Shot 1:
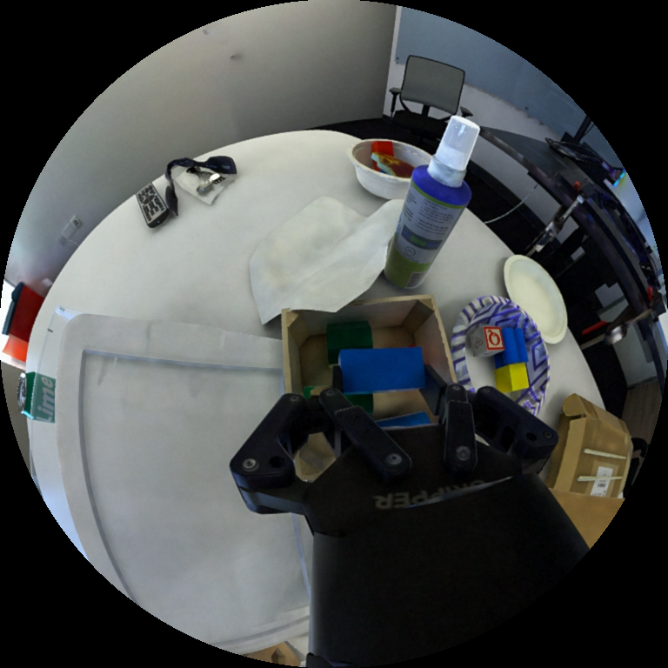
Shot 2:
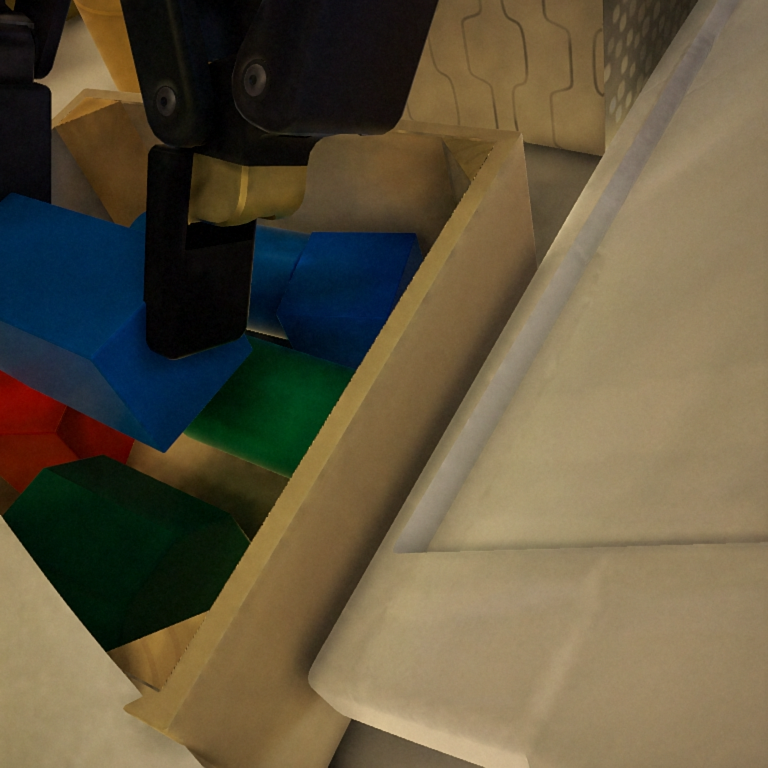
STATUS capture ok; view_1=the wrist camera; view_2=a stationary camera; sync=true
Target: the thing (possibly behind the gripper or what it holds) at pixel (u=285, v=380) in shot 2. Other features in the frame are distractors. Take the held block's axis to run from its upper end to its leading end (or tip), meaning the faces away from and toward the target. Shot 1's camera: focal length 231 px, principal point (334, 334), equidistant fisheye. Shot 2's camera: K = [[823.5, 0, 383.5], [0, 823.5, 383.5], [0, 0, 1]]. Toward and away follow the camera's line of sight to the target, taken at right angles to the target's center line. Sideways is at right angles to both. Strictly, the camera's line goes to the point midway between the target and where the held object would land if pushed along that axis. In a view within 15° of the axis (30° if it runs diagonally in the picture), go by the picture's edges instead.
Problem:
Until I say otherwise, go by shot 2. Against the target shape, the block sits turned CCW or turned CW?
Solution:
CW
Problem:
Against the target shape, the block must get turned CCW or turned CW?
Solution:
CCW
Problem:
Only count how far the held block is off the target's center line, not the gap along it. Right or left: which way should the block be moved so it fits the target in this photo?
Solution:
right
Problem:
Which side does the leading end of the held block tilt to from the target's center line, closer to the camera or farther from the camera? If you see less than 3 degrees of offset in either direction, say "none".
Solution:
none
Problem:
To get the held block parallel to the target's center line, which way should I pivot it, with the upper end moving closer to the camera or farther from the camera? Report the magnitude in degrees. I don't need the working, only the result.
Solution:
Closer, 1 degree
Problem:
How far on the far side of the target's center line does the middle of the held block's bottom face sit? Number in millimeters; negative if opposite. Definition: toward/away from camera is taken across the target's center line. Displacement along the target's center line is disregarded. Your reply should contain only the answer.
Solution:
19.6
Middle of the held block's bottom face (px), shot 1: (375, 375)
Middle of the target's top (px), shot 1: (338, 399)
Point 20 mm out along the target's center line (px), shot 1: (339, 398)
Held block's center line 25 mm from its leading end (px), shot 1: (383, 369)
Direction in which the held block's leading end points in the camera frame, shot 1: [-0.03, 0.32, 0.95]
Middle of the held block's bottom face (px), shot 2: (117, 360)
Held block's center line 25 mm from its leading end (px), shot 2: (56, 278)
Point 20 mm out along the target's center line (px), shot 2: (253, 321)
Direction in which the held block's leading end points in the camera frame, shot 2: [0.23, 0.62, 0.75]
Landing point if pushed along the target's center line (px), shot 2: (145, 396)
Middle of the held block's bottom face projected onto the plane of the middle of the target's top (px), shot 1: (372, 377)
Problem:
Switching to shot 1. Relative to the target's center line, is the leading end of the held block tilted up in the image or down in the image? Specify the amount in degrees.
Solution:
Up, 1 degree
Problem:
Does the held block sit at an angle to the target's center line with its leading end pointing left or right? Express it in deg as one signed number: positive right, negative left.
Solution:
-1
